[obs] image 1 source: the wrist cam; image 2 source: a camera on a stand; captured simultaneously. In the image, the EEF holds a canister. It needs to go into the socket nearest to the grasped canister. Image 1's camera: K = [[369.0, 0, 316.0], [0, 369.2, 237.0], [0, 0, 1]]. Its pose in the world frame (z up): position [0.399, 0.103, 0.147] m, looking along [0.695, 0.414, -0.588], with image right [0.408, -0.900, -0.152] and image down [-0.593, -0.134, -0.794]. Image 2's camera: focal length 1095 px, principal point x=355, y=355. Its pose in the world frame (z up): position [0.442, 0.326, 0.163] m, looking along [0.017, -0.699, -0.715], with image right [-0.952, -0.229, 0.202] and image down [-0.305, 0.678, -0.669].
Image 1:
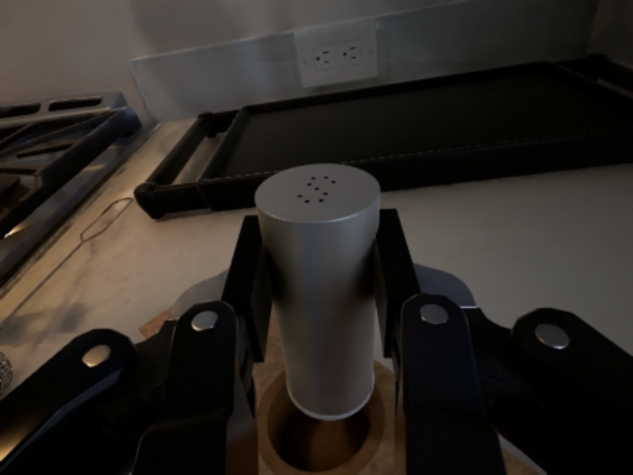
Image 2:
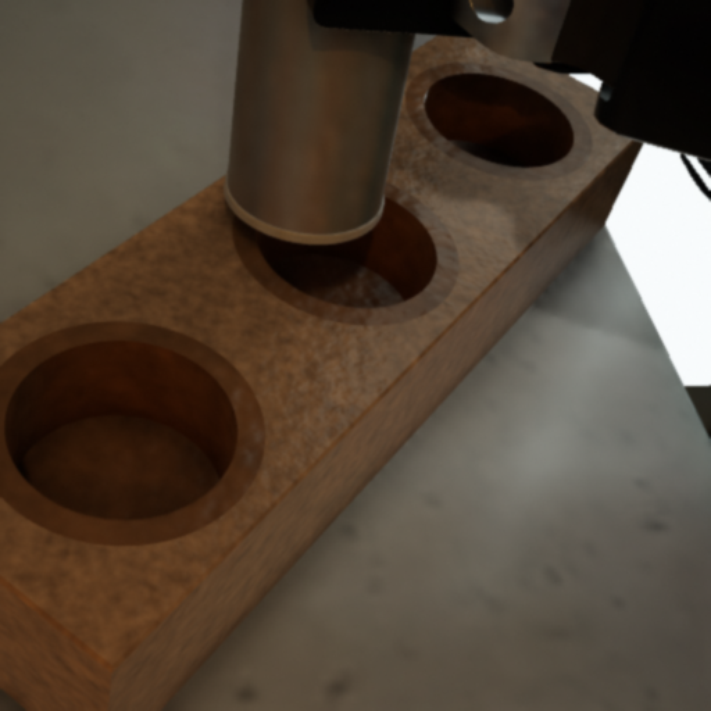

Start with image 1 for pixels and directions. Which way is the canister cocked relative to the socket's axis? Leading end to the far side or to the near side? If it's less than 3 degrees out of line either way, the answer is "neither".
neither
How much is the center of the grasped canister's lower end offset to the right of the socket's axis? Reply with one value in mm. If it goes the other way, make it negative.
7.5
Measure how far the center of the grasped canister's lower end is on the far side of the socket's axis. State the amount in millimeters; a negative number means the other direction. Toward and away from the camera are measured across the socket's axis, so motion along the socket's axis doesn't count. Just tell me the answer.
8.3
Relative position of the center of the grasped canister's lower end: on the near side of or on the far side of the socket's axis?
Far side
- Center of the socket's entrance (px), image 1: x=318, y=414
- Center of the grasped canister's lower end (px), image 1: x=330, y=378
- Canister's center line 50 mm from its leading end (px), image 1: x=322, y=277
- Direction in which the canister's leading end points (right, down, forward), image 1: [0.06, 0.82, 0.57]
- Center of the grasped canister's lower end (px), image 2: x=303, y=197
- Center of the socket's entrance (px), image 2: x=347, y=242
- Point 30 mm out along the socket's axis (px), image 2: x=378, y=124
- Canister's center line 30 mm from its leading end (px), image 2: x=323, y=64
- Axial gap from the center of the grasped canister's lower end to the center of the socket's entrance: 7.1 mm
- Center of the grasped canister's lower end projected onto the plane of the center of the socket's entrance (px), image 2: x=298, y=223
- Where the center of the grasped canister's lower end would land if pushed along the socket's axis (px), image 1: x=332, y=388
